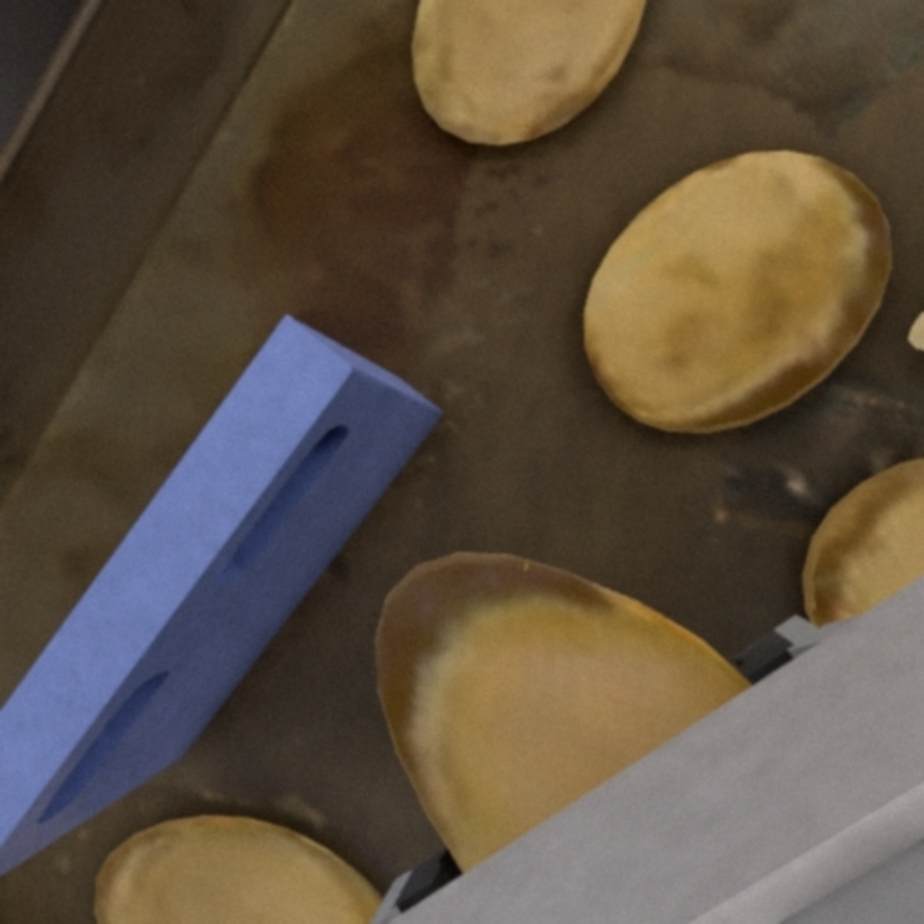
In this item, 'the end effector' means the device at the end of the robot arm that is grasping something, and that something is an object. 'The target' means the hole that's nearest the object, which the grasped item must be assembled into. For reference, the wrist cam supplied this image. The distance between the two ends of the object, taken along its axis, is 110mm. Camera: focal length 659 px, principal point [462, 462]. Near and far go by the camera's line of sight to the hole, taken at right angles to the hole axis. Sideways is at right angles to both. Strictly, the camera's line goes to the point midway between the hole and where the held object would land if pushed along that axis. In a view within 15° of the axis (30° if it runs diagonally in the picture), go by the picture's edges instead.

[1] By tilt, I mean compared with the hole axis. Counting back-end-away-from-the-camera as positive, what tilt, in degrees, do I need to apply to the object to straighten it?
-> -4 degrees
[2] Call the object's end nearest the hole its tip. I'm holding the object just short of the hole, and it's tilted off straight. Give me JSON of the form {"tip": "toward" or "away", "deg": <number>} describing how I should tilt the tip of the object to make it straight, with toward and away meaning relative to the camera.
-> {"tip": "away", "deg": 4}
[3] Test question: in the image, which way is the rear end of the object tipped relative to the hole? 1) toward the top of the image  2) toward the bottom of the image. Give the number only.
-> 2
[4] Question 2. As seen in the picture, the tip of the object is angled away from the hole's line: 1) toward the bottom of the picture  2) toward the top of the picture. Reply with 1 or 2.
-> 2
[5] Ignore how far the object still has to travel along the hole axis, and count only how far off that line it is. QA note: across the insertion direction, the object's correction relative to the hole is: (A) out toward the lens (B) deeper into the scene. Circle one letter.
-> B
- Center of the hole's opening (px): [283, 504]
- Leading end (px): [402, 580]
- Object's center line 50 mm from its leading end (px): [577, 765]
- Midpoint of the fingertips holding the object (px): [613, 783]
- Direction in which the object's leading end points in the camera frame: [-0.70, -0.70, 0.13]
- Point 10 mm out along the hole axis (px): [315, 532]
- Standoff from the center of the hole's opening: 33.1 mm
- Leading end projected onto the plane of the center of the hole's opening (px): [286, 480]
